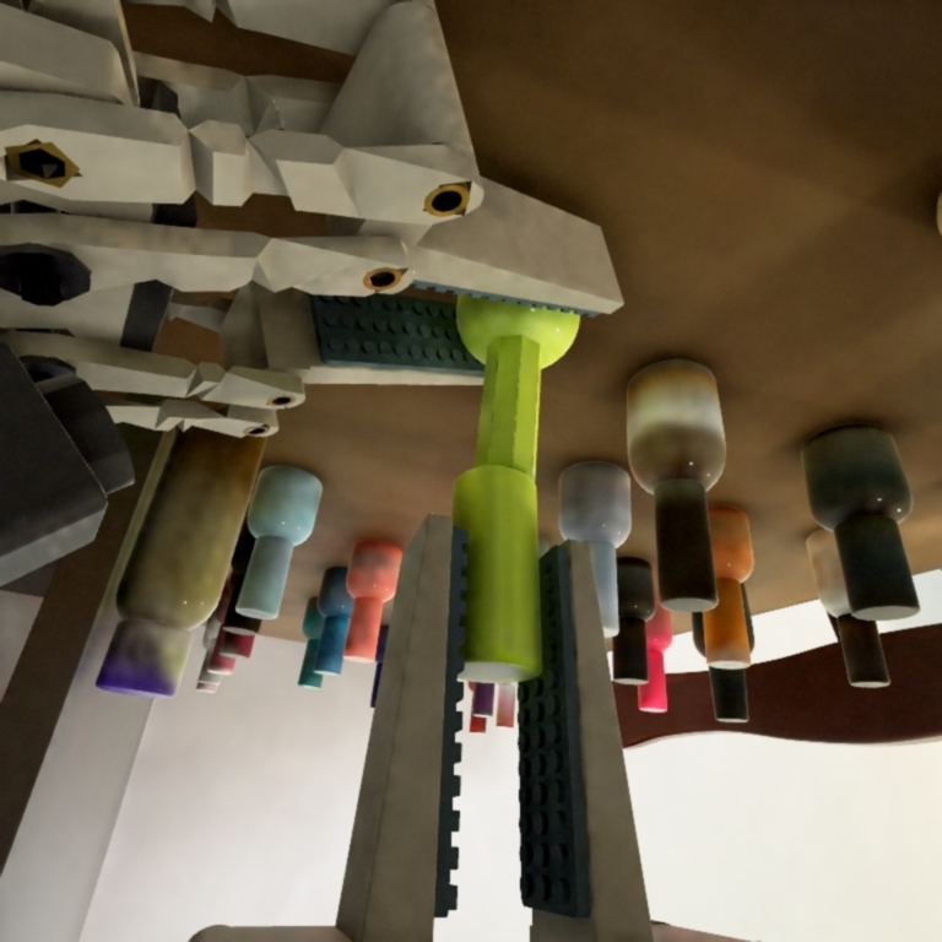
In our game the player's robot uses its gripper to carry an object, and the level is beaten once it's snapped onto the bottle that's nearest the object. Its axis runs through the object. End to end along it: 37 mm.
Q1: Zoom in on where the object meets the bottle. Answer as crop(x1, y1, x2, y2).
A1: crop(300, 390, 680, 770)
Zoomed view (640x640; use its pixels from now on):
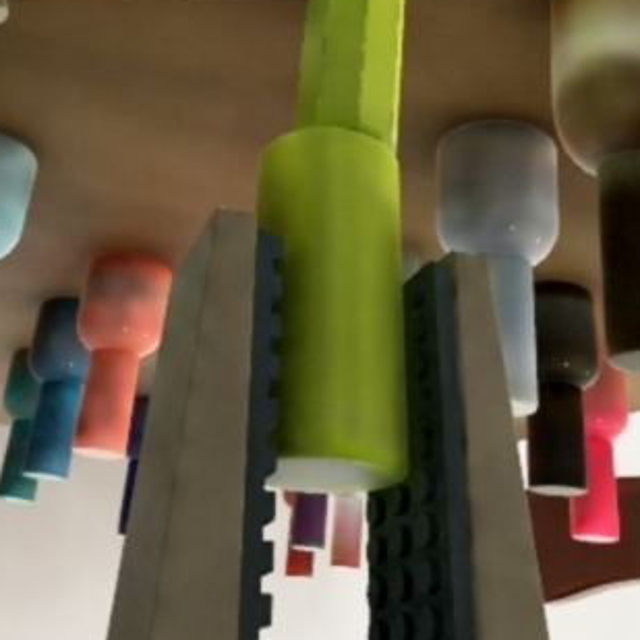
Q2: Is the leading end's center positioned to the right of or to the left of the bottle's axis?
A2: left
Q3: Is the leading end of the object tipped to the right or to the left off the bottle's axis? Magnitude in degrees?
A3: left, 3.2°
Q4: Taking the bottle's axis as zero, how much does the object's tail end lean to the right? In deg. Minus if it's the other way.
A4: 3.2
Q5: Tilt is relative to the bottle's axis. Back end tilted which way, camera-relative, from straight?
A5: Toward the camera.
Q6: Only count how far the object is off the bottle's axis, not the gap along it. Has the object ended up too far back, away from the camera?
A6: No
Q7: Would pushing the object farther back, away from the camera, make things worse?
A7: No
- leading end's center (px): (327, 161)
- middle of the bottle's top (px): (344, 146)
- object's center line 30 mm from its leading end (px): (323, 410)
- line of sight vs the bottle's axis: 62.2°
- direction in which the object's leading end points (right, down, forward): [0.04, -0.85, 0.52]
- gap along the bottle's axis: 3.1 mm
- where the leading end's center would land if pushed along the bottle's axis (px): (329, 138)
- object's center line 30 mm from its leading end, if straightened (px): (307, 414)
